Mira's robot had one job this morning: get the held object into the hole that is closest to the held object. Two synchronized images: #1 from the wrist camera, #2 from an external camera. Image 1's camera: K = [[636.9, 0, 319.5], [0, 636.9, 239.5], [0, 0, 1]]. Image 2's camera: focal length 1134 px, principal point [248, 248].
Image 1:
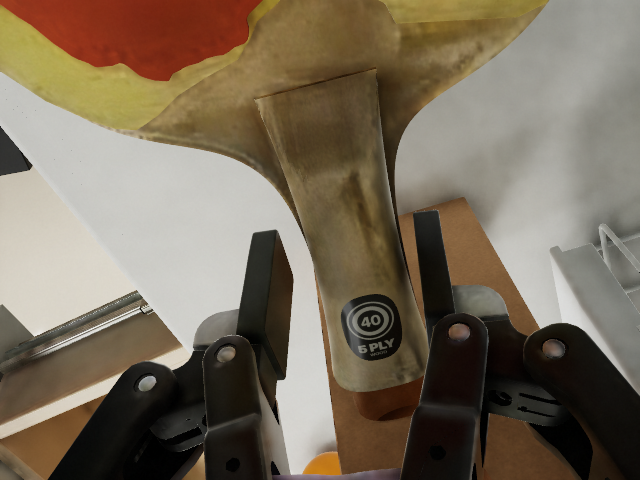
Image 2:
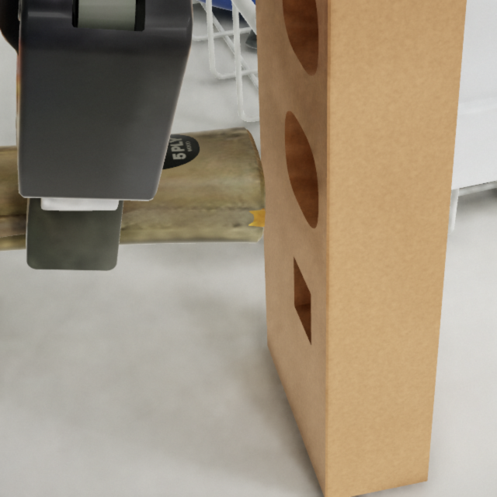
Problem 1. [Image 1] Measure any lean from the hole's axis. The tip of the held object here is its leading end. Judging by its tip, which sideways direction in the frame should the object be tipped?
Right
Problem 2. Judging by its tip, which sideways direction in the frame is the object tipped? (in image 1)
Left
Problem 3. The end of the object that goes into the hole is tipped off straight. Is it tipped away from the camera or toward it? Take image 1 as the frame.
away
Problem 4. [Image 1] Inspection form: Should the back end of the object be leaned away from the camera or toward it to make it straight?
The back end should be leaned 5° away from the camera.
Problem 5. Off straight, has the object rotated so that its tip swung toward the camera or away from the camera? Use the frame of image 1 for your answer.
Away from the camera
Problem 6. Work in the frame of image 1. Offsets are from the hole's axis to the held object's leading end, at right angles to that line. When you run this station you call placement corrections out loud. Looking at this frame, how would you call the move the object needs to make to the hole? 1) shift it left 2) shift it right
2
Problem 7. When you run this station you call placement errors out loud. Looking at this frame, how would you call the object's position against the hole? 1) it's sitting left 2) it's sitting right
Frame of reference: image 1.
1
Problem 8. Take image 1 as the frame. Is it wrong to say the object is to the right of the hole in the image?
Yes
